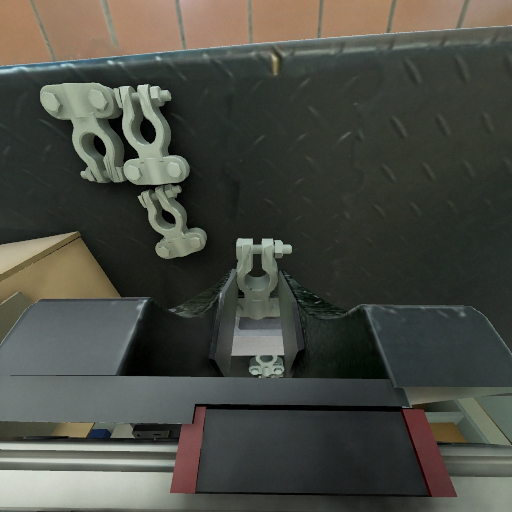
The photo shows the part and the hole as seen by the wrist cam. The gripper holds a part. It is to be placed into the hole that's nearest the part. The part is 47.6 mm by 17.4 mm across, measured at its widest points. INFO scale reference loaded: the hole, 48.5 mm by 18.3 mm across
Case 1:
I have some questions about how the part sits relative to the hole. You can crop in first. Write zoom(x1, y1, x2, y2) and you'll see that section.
zoom(190, 210, 320, 340)
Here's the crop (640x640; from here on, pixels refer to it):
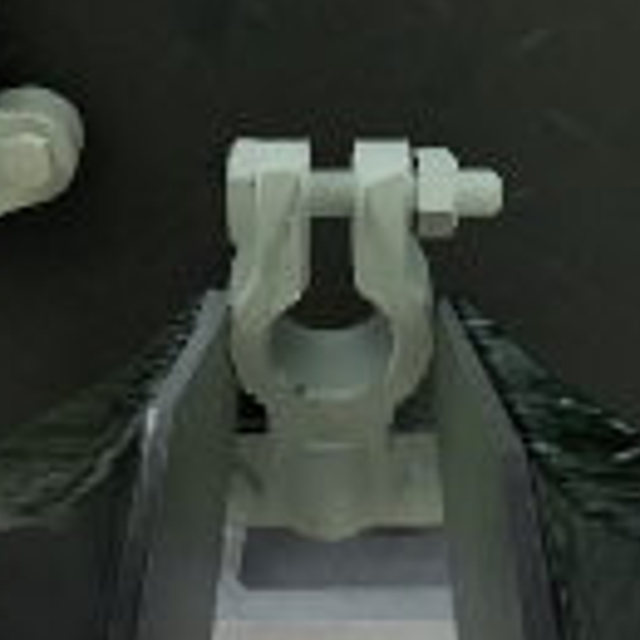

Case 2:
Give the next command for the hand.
Tilt the part's rear end 13 deg to the near side, pivoting on its leading end. Move the part 8 mm right and 1 mm to the far side. Then push it straight in.
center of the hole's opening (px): x=375, y=535
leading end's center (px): x=328, y=500
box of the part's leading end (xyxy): [200, 460, 457, 542]
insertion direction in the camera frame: [0.01, 0.70, 0.71]
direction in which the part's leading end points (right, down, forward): [0.00, 0.85, 0.53]
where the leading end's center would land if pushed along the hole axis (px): x=329, y=540
